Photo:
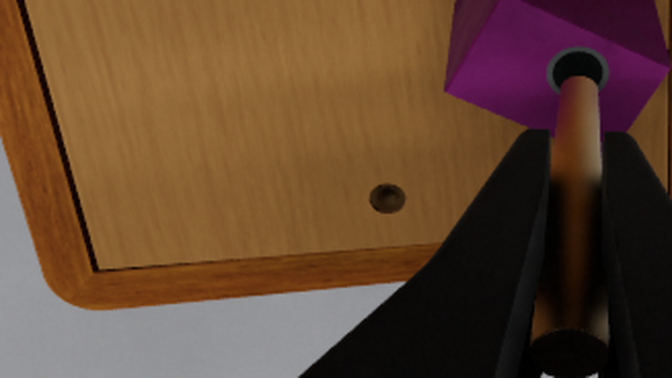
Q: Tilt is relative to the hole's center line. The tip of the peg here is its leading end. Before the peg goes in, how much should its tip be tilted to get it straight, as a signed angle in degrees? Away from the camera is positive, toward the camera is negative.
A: +4°
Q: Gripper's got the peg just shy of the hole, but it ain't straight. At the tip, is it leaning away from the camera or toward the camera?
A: Toward
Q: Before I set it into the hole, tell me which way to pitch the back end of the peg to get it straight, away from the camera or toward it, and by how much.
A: Toward the camera by 4°
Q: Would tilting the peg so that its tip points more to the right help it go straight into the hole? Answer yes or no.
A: no
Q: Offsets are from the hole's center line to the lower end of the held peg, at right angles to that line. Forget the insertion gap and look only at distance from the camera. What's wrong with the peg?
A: Too close to the camera.
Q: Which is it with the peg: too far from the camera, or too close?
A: Too close to the camera, 0.8 mm.
